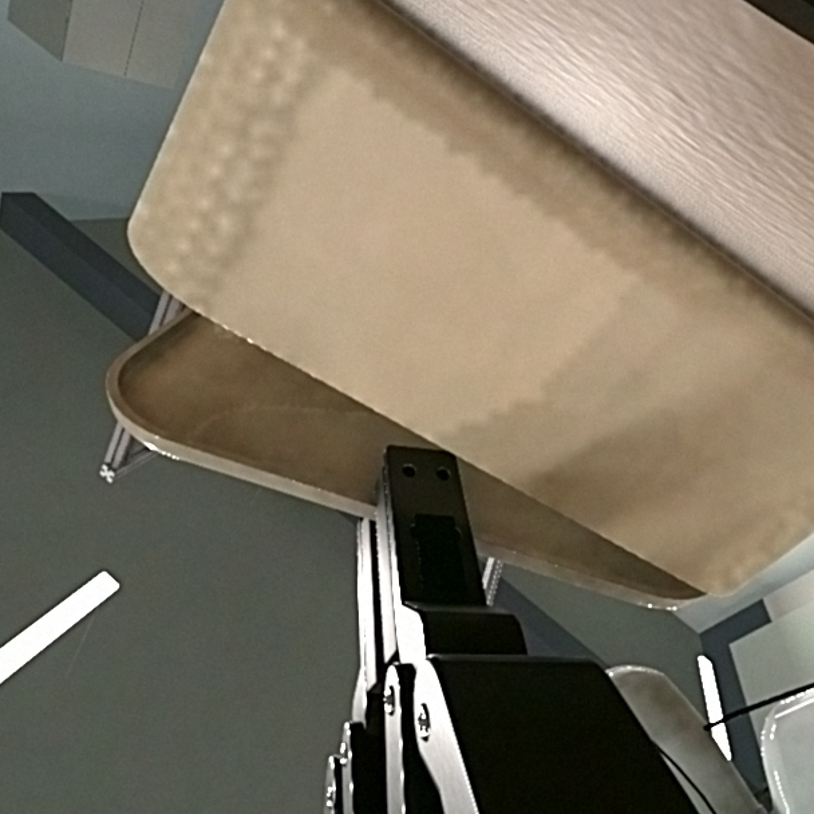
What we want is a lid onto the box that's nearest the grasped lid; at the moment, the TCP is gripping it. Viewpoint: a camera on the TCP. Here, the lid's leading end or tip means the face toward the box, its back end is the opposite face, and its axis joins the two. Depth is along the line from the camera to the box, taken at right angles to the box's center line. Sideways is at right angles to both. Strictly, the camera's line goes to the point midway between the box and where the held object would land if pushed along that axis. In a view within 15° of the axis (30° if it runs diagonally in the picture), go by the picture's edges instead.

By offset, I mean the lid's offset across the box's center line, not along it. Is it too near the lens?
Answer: No
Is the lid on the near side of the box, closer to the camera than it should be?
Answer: No
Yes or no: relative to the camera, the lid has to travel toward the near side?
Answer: Yes
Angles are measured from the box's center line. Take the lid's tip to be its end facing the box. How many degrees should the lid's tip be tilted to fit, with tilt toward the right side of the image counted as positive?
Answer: 14.7°
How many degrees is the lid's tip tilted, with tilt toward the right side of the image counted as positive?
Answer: -14.7°
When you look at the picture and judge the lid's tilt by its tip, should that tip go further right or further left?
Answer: The tip should go further right.
